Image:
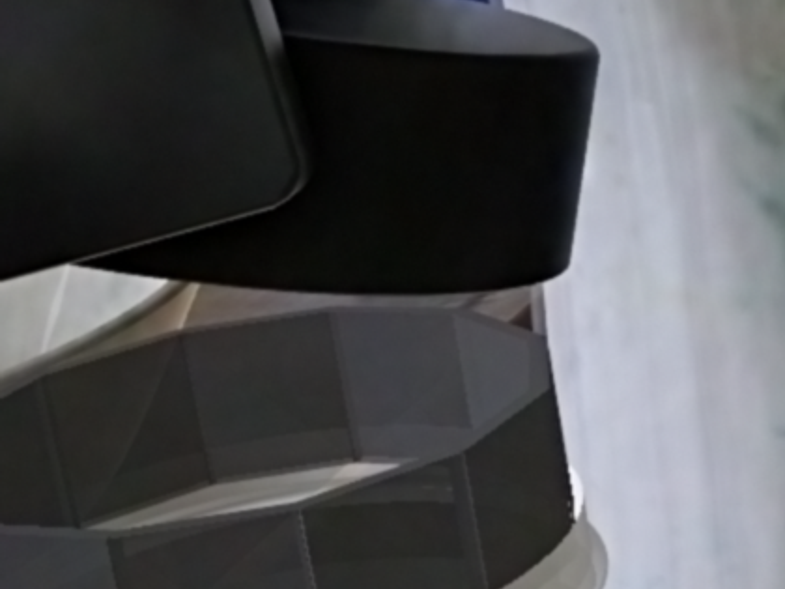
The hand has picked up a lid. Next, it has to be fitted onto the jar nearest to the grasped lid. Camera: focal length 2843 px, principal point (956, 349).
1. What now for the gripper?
Swing the lid's tail end 18° left and 3° towards the camera, pivoting on its leading end. Shift the lid 2.4 mm towards the camera. Then guide it straight on.
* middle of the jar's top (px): (232, 410)
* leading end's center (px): (200, 212)
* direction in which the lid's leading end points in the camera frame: [-0.17, 0.97, 0.18]
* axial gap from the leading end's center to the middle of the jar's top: 13.8 mm
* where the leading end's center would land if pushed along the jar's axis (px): (238, 398)
